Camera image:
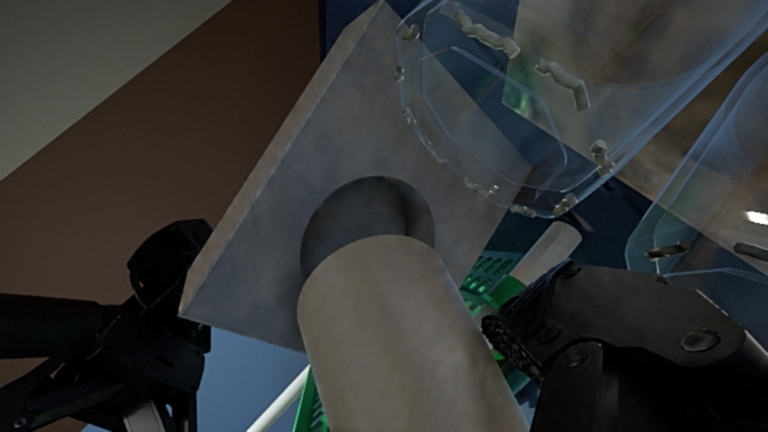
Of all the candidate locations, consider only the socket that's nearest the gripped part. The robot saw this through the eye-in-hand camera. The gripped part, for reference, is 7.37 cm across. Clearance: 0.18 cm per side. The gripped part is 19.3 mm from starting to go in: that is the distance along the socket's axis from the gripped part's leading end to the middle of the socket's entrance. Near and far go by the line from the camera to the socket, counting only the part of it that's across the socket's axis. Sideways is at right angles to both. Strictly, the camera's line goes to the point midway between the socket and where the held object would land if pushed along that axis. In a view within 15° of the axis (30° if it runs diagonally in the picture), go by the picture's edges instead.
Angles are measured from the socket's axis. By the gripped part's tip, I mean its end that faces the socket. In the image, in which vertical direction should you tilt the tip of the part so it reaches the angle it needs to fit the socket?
Down
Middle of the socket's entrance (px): (374, 249)
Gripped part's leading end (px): (376, 301)
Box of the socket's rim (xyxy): [300, 175, 435, 315]
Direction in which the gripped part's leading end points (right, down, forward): [-0.30, -0.43, 0.85]
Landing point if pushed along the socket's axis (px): (361, 284)
